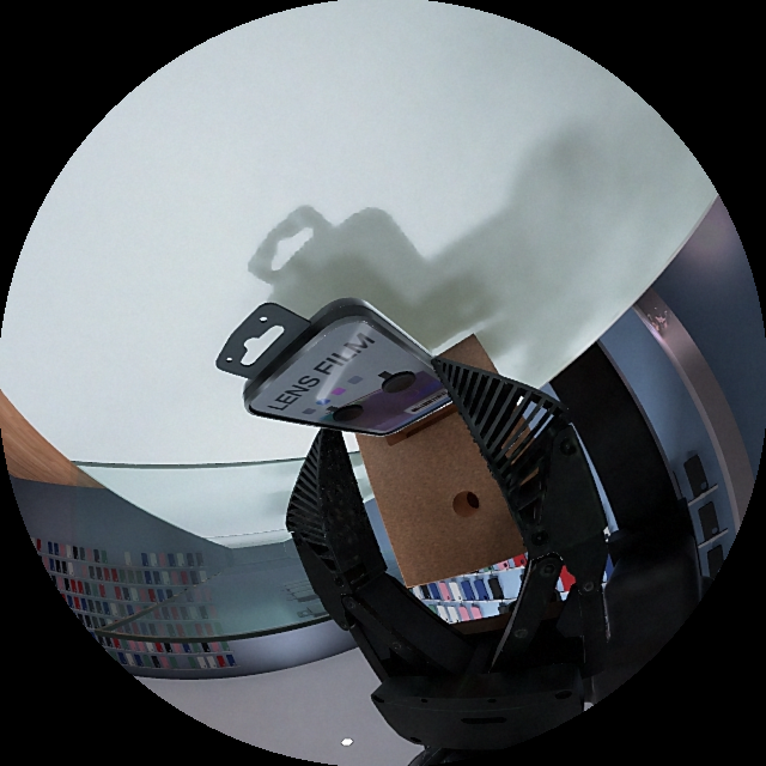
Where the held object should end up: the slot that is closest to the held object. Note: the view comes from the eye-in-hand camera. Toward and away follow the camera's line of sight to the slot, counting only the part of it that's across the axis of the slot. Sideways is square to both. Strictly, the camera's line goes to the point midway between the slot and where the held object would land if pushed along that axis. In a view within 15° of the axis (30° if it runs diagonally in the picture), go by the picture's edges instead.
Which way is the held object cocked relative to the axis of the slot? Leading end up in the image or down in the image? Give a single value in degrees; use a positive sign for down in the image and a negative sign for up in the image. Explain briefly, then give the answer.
Leading end at (422, 410)
50 mm back along its center line: (368, 391)
If it were straight, that would be at (373, 384)
The difference has a component of 8.1 px down in the image
At about 2.56 px/mm, that's 8.1 / 2.56 = 3.2 mm
Its back end leans asin(3.2 / 50) = 4° that way, so its leading end points up in the image
Final answer: -4
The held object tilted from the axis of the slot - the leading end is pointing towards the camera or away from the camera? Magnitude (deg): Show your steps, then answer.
If it were straight, the held object would be seen about 26° from end-on
It's seen about 27° from end-on
Its back end leans 27 - 26 = 1° away from the camera, so its leading end points towards the camera
Final answer: towards, 1°
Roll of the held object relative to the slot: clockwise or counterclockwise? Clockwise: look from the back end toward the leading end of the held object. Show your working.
Across its leading end, its midline runs from (388, 428) to (459, 390)
Matched to the slot, that would run from (389, 430) to (458, 388)
So it's rolled about 2° clockwise
Final answer: clockwise
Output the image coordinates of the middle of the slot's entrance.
(427, 413)
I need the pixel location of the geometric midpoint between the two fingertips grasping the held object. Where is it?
(364, 373)
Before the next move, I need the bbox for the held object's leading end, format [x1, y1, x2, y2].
[387, 385, 460, 433]
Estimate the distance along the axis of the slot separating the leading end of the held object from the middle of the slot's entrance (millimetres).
8.3 mm
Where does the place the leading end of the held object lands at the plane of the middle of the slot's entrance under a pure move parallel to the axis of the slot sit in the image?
(427, 413)
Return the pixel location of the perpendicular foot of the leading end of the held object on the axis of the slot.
(422, 411)
